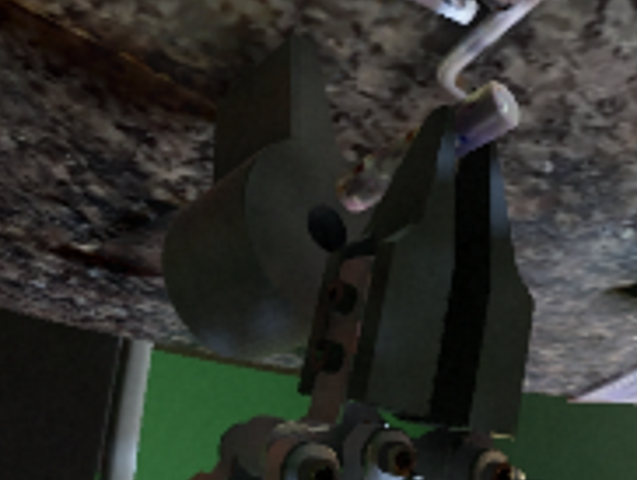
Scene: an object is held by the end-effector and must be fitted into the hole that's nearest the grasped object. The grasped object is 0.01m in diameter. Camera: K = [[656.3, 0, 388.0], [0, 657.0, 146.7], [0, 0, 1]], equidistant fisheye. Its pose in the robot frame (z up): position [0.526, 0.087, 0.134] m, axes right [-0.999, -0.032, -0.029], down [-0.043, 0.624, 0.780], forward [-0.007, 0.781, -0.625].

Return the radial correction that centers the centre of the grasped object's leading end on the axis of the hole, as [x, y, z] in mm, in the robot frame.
[-0.8, 0.8, 5.7]
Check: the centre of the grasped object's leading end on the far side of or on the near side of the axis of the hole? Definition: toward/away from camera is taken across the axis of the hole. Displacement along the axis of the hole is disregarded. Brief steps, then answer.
Leading end at (348, 192), hole at (327, 228)
Gap along the axis ≈ 8.0 mm
Pushed straight in, it lands at (325, 205)
Its miss has a component of 9.6 px to the far side
Scale that way ≈ 2.86 px/mm
Offset = 9.6 / 2.86 = 3.4 mm
Final answer: far side
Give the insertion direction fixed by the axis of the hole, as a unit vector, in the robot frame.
[0.68, 0.73, 0.00]
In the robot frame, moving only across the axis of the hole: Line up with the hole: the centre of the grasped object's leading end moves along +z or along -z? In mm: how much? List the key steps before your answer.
Move toward the bottom of the picture ≈ 4.8 mm, along [-0.53, 0.49, 0.69]
Move to the far side ≈ -3.4 mm, along [-0.51, 0.47, -0.72]
z: 4.8 × 0.69 + -3.4 × -0.72 = 5.8 mm
Final answer: 5.8 mm +z
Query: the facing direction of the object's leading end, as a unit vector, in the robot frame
[0.69, 0.72, 0.01]
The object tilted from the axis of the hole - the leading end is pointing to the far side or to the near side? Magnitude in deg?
1° to the near side
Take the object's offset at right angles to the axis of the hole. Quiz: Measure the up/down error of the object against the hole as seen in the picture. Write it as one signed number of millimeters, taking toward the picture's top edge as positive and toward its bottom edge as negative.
+4.8 mm
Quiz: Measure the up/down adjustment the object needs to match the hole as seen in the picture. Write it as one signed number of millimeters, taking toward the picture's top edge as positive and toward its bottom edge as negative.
-4.8 mm
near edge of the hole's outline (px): (311, 237)
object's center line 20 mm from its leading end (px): (412, 156)
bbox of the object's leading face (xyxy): [332, 173, 363, 212]
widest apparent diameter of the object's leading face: 43 px
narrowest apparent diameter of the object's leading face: 26 px
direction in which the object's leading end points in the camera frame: [-0.72, 0.43, 0.55]
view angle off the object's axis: 51°
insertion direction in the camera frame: [-0.70, 0.43, 0.57]
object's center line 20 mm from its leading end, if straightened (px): (411, 156)
